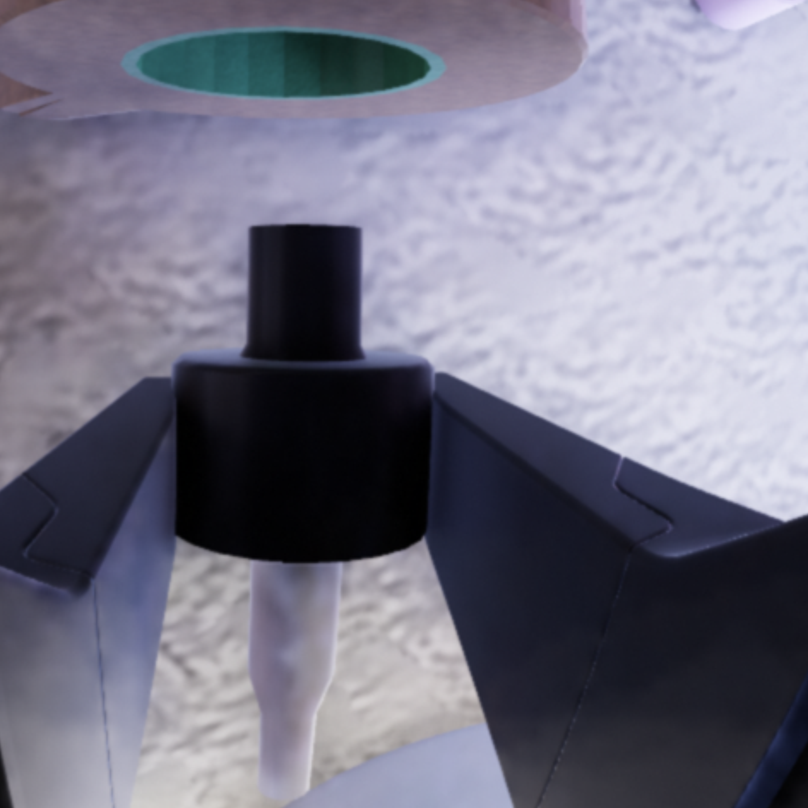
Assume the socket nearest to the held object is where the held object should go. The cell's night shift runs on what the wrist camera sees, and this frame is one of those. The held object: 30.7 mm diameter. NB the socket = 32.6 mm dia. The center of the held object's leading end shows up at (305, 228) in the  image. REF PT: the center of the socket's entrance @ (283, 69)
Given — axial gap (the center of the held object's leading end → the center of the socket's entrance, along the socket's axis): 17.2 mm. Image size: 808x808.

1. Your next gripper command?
Shift the held object 2.7 mm to the left and 7.2 mm nearer to the camera. Then push it straight in.

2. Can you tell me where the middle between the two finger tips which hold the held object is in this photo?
(277, 416)

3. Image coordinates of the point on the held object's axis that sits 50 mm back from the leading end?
(292, 638)

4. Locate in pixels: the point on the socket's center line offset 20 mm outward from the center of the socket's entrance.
(280, 250)

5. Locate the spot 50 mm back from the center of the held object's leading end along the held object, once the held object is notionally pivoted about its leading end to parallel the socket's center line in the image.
(288, 635)

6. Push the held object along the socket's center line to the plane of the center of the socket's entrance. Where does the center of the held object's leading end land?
(307, 83)
